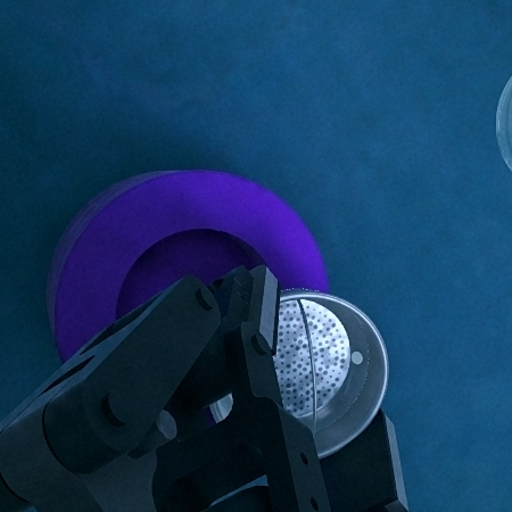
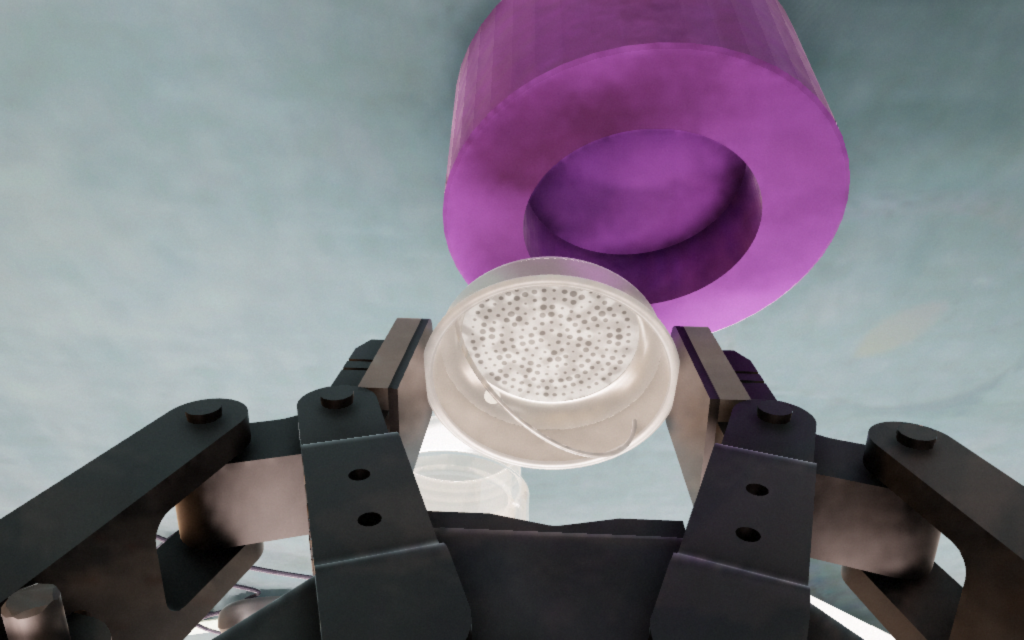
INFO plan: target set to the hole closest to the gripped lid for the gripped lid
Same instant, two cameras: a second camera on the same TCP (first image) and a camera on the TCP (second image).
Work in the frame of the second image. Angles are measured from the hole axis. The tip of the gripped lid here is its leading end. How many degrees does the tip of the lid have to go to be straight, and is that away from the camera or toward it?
12°, toward the camera
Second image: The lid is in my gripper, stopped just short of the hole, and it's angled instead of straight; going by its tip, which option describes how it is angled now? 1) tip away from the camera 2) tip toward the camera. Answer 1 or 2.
1
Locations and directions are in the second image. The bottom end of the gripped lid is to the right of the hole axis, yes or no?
No
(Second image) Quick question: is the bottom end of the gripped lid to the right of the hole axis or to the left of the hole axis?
Left
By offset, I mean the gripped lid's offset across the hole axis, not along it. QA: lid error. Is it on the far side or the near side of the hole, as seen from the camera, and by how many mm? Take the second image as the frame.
Far side, 5.9 mm
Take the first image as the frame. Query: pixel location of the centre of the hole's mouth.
(200, 312)
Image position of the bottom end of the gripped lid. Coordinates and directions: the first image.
(287, 359)
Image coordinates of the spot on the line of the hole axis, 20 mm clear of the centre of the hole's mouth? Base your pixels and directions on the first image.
(217, 325)
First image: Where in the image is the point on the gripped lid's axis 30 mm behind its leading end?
(314, 405)
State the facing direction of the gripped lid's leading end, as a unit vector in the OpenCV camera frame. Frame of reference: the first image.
[-0.17, -0.24, 0.96]
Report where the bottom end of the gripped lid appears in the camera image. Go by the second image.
(550, 336)
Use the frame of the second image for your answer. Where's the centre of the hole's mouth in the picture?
(640, 227)
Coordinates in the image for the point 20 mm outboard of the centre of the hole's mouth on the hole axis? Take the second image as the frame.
(649, 292)
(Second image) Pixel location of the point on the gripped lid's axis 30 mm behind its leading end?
(549, 438)
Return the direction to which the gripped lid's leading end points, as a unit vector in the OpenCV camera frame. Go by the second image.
[0.04, -0.61, 0.79]
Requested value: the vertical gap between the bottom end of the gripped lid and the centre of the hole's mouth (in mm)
25.1 mm
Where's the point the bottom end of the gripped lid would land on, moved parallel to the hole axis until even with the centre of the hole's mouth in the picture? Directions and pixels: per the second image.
(548, 254)
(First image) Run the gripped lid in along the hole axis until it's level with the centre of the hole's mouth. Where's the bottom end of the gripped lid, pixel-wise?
(259, 340)
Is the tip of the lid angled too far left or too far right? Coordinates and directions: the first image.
Too far right
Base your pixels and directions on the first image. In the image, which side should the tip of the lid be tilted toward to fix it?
Left
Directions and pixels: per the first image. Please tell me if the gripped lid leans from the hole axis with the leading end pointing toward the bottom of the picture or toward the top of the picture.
Up
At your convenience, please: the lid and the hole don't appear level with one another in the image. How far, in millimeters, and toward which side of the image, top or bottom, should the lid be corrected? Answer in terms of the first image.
Toward the top, 10.5 mm
